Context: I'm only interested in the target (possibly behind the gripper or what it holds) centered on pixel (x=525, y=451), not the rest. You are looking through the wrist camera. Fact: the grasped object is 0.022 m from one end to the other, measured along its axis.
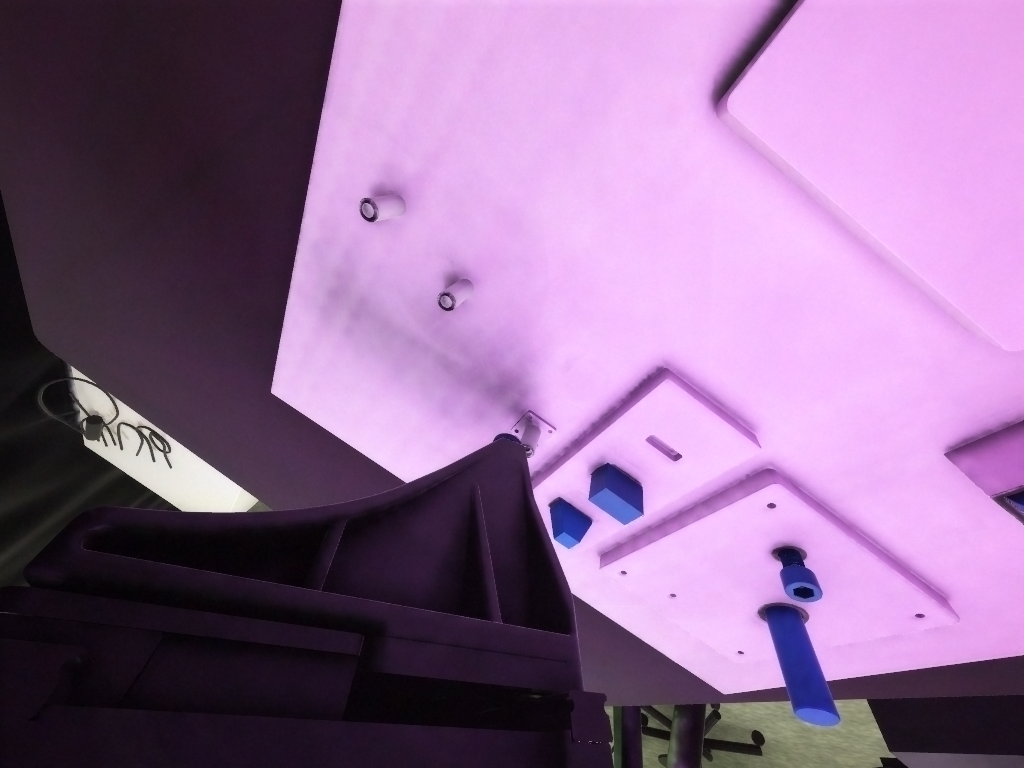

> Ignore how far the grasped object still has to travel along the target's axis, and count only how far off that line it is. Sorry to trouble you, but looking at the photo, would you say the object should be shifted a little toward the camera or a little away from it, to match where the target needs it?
away

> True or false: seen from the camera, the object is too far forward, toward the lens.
True

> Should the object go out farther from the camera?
Yes

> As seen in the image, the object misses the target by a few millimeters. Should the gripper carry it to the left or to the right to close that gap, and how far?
To the right, 9 mm

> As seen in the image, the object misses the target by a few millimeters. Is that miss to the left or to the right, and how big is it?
To the left, 9 mm
